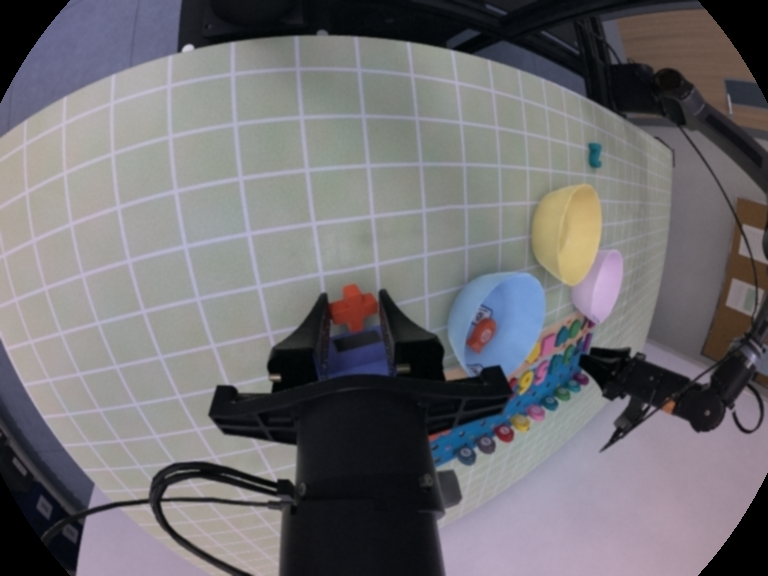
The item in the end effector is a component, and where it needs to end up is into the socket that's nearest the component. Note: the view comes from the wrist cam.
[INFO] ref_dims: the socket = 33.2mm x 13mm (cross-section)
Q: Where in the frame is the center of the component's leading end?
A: [354, 326]
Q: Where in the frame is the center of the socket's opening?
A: [357, 340]
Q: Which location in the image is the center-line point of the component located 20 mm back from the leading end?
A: [353, 305]
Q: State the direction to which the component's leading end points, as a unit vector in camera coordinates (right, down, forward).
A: [0.00, 0.82, 0.58]
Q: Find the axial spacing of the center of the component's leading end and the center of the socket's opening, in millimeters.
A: 7.4
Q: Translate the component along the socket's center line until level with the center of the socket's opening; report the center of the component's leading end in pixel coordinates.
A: [354, 334]
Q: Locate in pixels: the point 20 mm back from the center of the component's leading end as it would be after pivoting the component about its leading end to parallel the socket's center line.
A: [355, 304]
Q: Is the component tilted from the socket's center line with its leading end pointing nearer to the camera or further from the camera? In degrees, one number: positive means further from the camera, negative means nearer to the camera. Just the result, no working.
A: 1
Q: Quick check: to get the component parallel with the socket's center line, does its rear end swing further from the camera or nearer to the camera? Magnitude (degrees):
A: 1° further
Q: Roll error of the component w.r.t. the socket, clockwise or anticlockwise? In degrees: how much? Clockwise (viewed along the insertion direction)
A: 1° clockwise
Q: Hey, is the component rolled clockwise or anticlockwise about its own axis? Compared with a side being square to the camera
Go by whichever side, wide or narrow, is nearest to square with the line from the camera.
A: anticlockwise
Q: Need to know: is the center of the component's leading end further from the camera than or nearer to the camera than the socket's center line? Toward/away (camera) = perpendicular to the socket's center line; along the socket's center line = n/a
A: further
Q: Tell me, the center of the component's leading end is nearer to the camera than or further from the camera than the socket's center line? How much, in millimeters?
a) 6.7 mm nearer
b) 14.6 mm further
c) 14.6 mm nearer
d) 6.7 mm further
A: d
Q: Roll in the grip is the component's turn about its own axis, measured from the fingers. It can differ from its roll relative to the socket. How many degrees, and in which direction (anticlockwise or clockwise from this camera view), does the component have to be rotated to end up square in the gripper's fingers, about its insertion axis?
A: 17°, clockwise
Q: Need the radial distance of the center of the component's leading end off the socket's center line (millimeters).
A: 7.0
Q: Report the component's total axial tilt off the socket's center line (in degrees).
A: 4
